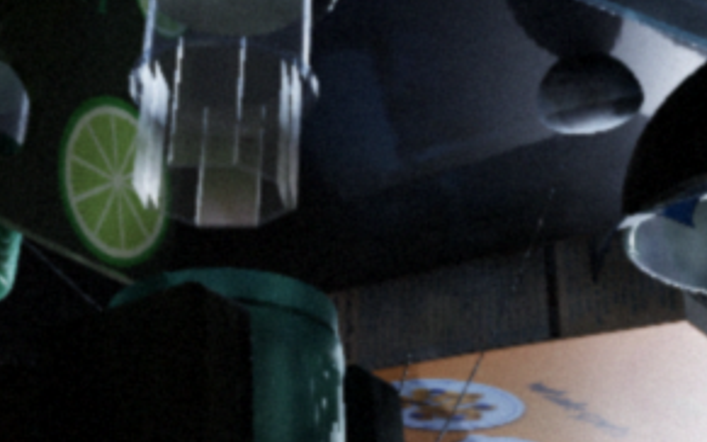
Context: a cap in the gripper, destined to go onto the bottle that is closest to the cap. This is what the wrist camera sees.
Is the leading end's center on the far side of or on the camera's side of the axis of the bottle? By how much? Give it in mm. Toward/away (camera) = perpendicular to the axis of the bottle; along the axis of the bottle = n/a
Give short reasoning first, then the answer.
Leading end at (221, 314), bottle at (215, 196)
Gap along the axis ≈ 18.5 mm
Pushed straight on, it lands at (232, 162)
Its miss has a component of 34.9 px towards the camera
Scale that way ≈ 3.51 px/mm
Offset = 34.9 / 3.51 = 9.9 mm
Answer: Camera's side, 9.9 mm

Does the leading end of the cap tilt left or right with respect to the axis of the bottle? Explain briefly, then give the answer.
Leading end at (221, 314)
10 mm back along its center line: (221, 404)
If it were straight, that would be at (215, 405)
The difference has a component of 5.2 px right
At about 9.52 px/mm, that's 5.2 / 9.52 = 0.5 mm
Its tail end leans asin(0.5 / 10) = 3° that way, so its leading end points left
Answer: Left

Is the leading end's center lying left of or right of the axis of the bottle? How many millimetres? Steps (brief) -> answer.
Leading end at (221, 314), bottle at (215, 196)
Gap along the axis ≈ 18.5 mm
Pushed straight on, it lands at (232, 162)
Its miss has a component of 14.9 px right
Scale that way ≈ 8.3 px/mm
Offset = 14.9 / 8.3 = 1.8 mm
Answer: Right, 1.8 mm

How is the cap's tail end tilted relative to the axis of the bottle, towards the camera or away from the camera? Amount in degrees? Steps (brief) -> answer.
If it were straight, the cap would be seen about 71° from end-on
It's seen about 68° from end-on
Its tail end leans 71 - 68 = 3° towards the camera, so its leading end points away from the camera
Answer: Towards, 3°

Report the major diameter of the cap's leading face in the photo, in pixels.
228 px

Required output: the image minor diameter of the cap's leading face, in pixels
88 px

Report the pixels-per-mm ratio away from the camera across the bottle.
3.3

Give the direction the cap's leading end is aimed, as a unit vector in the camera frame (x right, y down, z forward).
[0.02, -0.84, 0.55]

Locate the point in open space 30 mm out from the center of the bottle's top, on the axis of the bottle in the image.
(196, 441)
